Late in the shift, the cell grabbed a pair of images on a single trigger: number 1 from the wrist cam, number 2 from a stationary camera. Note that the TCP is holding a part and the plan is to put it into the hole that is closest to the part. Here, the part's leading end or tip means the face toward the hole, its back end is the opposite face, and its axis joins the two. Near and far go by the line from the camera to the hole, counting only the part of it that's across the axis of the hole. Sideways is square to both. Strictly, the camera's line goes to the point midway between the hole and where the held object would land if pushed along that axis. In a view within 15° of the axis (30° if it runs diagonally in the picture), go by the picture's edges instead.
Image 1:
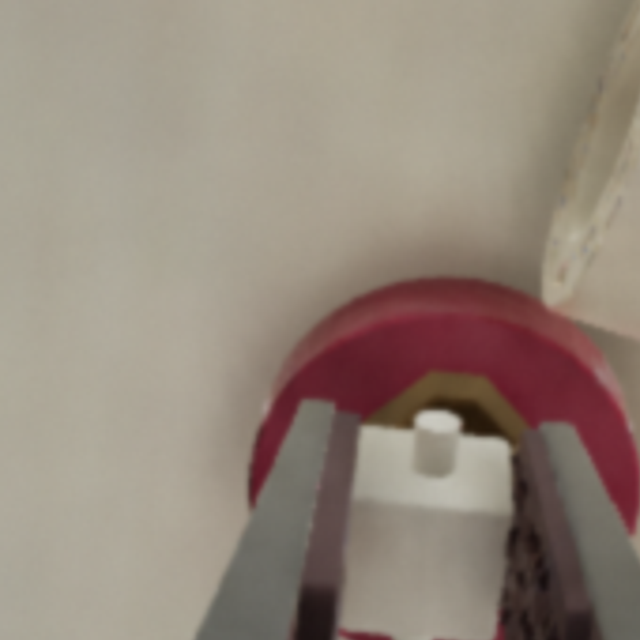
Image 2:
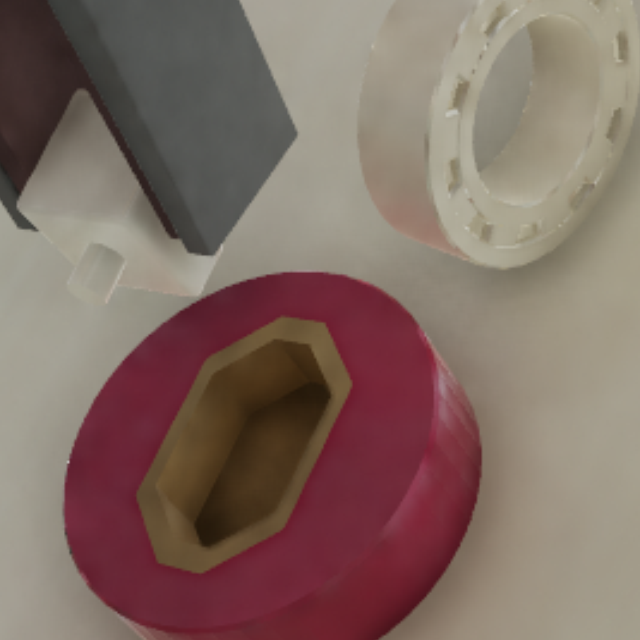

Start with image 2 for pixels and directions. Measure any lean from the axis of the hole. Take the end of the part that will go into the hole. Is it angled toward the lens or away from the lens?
Away from the lens
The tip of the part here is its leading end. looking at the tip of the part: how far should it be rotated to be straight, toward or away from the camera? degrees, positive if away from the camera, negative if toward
-1.9°
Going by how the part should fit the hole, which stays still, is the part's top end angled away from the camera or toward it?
The top end is angled 1.9 degrees toward the camera.
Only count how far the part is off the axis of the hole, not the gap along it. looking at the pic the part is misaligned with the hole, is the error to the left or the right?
to the right
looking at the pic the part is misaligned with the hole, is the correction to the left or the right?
to the left
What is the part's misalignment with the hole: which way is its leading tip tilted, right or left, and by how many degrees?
Right, 2.9 degrees
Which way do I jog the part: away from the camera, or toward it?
toward
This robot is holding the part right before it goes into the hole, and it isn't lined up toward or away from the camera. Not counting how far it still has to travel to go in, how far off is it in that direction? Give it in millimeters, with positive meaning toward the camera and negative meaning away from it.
-9.6 mm
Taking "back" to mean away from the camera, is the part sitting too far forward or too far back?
too far back
